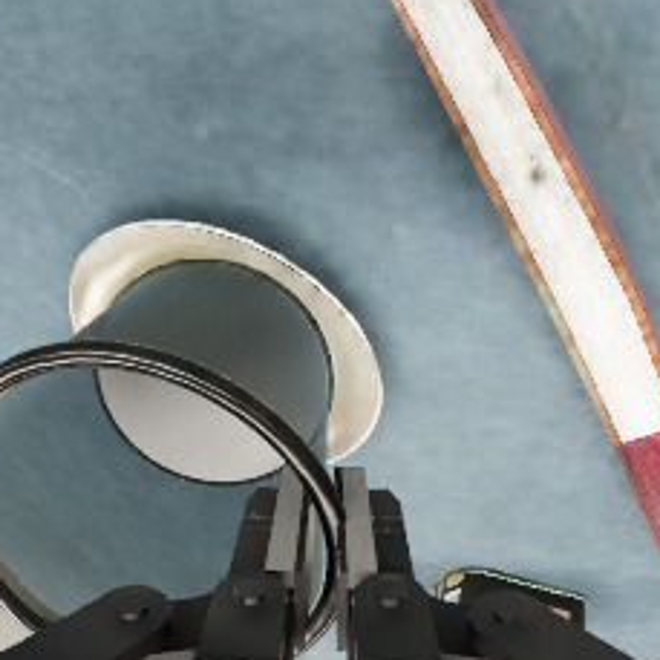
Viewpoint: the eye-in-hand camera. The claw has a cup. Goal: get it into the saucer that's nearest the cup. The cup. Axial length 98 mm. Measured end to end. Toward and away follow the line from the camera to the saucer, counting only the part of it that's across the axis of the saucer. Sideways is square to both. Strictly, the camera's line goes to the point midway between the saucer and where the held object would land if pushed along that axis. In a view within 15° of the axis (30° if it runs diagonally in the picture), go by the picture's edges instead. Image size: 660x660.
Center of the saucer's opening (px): [212, 367]
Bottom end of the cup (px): [210, 376]
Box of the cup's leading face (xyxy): [96, 256, 333, 480]
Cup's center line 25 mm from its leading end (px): [193, 407]
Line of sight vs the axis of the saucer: 52 degrees
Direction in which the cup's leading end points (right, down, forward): [0.04, -0.13, 0.99]
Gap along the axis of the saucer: 29 mm
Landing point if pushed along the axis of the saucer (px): [239, 323]
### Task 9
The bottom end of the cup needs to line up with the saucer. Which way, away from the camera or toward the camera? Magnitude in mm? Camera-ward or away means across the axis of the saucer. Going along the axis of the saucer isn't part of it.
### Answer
31 mm away
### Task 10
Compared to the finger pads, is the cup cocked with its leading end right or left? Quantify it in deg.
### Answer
1 degree right
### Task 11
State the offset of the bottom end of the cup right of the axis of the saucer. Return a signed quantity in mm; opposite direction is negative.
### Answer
1
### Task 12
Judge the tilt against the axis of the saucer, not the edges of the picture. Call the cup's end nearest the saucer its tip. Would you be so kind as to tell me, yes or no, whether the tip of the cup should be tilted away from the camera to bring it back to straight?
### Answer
No
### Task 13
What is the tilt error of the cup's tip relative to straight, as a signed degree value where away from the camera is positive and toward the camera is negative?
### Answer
+27°
